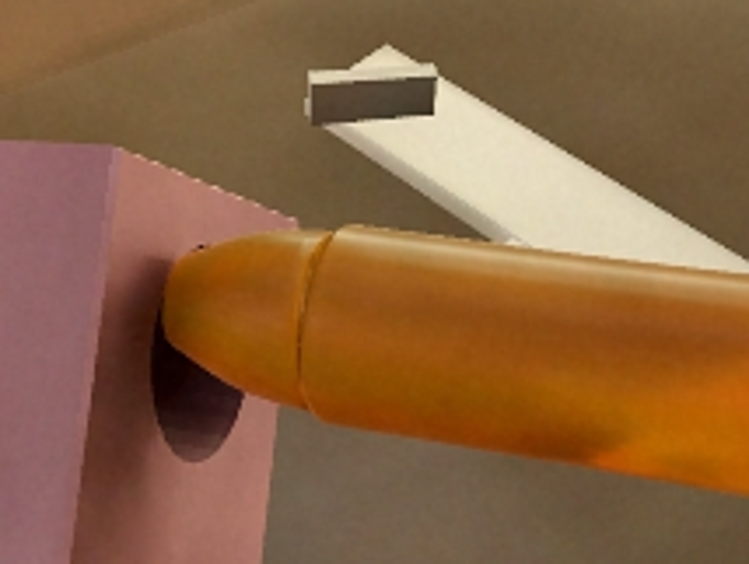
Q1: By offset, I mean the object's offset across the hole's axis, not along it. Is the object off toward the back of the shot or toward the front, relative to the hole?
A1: Toward the front

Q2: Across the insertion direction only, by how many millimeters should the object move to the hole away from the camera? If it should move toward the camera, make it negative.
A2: +7.4 mm

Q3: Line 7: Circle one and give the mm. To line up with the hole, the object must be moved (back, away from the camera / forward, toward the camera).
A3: Back, away from the camera, 7.4 mm

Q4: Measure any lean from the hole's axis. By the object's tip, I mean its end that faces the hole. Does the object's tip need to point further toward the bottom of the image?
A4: Yes

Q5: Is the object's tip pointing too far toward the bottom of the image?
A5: No

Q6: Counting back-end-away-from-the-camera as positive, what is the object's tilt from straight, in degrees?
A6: 4 degrees

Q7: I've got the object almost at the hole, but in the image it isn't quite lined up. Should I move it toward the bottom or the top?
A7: bottom

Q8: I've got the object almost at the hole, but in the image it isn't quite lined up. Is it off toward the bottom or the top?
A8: top
